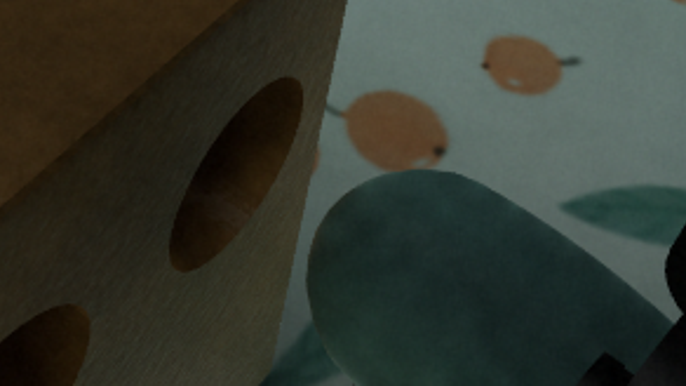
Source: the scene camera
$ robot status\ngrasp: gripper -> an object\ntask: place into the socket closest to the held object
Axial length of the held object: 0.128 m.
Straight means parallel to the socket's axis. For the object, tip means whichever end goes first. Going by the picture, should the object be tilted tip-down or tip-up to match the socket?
tip-down

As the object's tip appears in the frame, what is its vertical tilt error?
Tip tilted up

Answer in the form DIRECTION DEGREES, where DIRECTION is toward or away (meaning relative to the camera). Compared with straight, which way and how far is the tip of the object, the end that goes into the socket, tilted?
away 6

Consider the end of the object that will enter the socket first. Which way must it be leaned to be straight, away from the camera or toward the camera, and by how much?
Toward the camera, 6°

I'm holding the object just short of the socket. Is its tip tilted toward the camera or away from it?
Away from the camera.

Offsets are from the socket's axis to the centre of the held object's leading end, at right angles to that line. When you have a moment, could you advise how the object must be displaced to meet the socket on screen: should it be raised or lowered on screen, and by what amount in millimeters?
Lowered, 1.9 mm

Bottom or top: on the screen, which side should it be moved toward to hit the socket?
bottom
